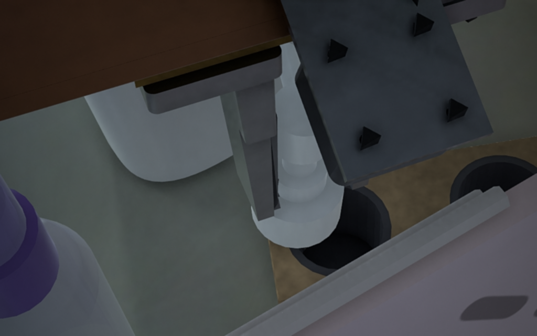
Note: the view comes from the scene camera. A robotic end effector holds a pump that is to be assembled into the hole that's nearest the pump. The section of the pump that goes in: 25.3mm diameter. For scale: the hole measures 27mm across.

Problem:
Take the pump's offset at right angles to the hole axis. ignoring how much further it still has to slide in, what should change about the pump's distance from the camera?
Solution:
make it farther
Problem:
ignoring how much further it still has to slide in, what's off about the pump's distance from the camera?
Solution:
it's too close
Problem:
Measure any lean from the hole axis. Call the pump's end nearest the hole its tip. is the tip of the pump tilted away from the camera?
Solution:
no
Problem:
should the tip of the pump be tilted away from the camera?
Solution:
yes
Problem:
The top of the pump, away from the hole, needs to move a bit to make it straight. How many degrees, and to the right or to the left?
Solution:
5° to the left
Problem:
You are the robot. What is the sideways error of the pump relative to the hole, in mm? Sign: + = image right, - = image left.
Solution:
-12 mm
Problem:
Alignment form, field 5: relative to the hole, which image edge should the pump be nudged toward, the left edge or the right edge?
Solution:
Right edge
